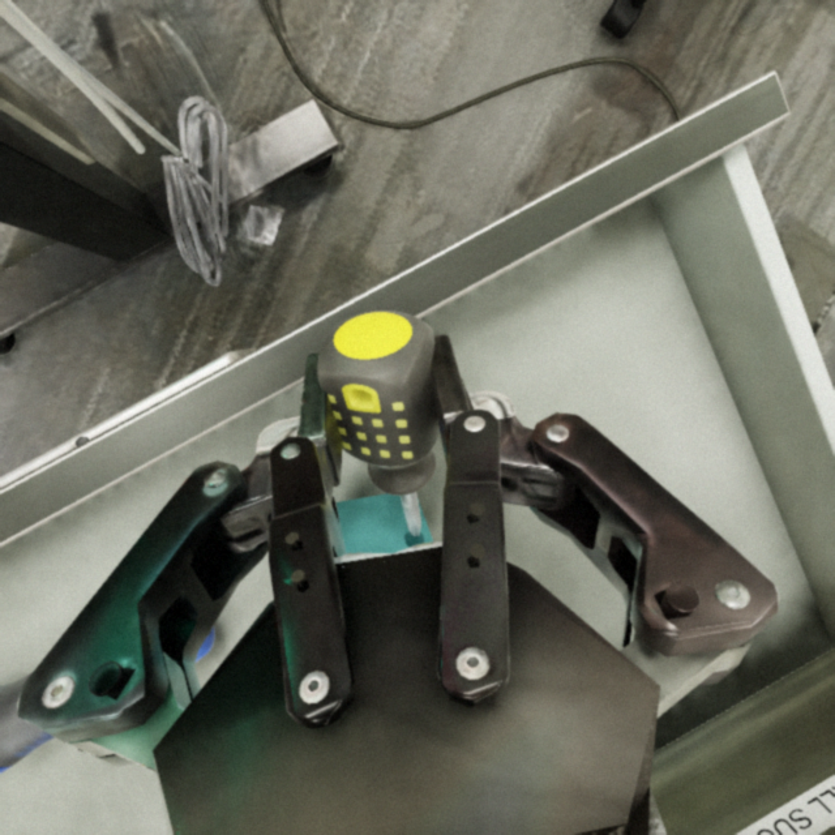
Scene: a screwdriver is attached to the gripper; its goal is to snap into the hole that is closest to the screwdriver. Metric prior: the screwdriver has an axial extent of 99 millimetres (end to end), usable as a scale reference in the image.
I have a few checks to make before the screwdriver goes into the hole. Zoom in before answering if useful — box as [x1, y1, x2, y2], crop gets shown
[370, 470, 510, 610]
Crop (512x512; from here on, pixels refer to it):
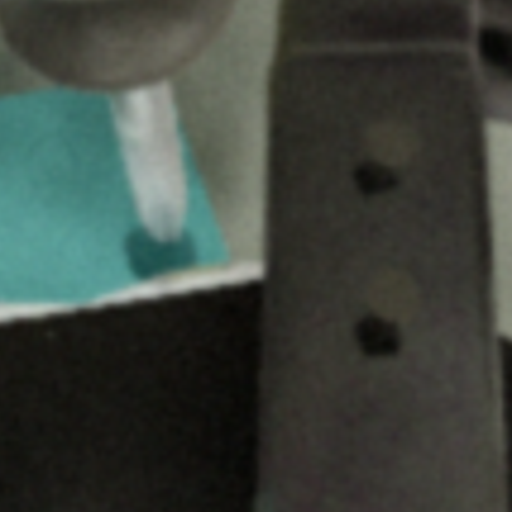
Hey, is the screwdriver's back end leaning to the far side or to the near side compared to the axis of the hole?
Near side
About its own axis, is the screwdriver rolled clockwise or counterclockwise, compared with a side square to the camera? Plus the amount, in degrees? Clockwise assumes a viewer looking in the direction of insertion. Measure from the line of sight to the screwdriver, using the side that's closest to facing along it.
Hard to tell from this view: somewhere between 27° clockwise and 1° counterclockwise. A closer look or another angle would help.
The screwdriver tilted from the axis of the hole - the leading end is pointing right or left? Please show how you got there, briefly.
Leading end at (169, 235)
30 mm back along its center line: (131, 64)
If it were straight, that would be at (192, 54)
The difference has a component of 59.9 px left
At about 10.19 px/mm, that's 59.9 / 10.19 = 5.9 mm
Its back end leans asin(5.9 / 30) = 11° that way, so its leading end points right
So: Right
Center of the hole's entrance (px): (160, 252)
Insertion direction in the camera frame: [-0.08, 0.74, 0.66]
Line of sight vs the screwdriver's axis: 34°
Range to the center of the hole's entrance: 22.0 cm
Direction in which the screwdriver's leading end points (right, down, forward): [0.13, 0.71, 0.69]
